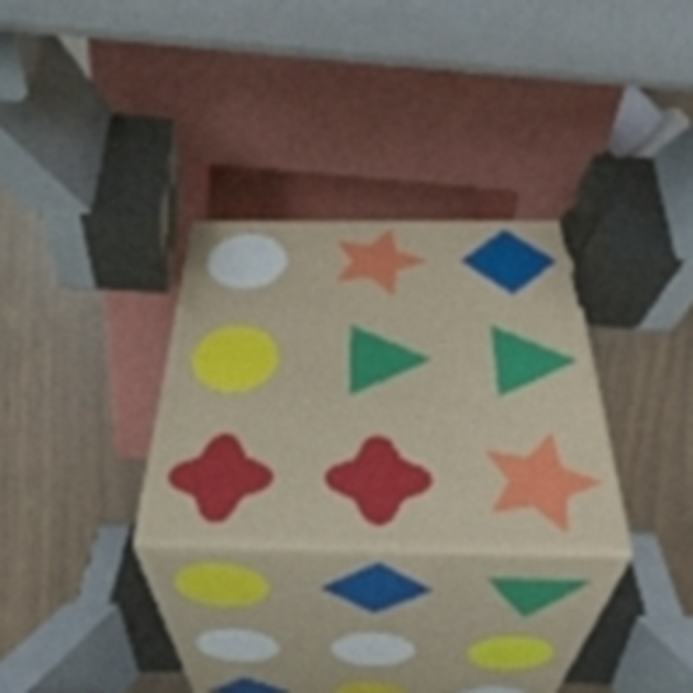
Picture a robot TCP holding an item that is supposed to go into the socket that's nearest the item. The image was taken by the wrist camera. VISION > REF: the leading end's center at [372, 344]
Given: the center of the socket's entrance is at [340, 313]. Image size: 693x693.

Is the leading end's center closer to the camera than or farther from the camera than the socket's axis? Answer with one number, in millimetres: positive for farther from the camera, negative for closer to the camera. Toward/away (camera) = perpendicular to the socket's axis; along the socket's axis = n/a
-6
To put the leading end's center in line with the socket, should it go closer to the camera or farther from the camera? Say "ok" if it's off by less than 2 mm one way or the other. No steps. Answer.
Farther
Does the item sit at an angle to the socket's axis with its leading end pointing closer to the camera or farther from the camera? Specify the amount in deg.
12° closer
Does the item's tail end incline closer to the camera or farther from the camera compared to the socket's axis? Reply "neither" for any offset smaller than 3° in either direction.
Farther
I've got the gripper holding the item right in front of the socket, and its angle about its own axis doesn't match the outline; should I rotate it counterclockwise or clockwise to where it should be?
Rotate it 8° clockwise.
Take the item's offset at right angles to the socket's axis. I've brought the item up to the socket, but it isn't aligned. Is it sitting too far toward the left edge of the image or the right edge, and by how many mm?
The right edge, 5 mm
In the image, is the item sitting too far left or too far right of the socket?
Right
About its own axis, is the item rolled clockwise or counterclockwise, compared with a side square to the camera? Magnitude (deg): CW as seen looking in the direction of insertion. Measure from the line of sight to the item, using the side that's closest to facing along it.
1° clockwise
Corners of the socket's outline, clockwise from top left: [196, 162], [521, 191], [453, 432], [193, 414]
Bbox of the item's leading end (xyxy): [190, 217, 566, 439]
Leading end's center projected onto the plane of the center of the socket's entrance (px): [365, 283]
